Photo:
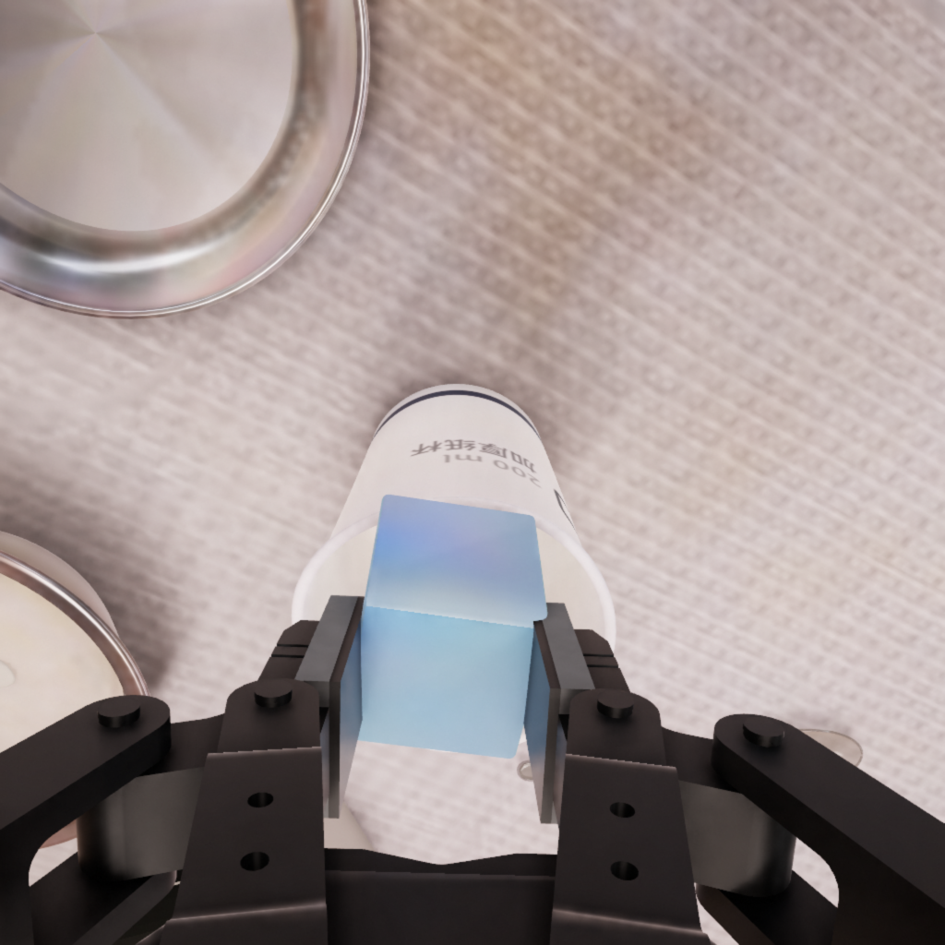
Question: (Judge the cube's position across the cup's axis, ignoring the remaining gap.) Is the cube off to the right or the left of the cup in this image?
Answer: The left
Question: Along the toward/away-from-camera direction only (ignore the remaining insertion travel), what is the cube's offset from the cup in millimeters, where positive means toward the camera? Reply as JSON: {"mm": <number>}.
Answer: {"mm": 22.9}
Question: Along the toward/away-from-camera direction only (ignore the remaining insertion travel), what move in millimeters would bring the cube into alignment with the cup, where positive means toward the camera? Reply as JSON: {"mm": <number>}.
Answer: {"mm": -22.9}
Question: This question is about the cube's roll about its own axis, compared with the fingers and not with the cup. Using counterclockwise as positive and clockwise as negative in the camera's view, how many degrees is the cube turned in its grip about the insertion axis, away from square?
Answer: -7°
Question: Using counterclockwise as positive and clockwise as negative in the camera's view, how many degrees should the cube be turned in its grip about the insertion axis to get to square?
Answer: +7°
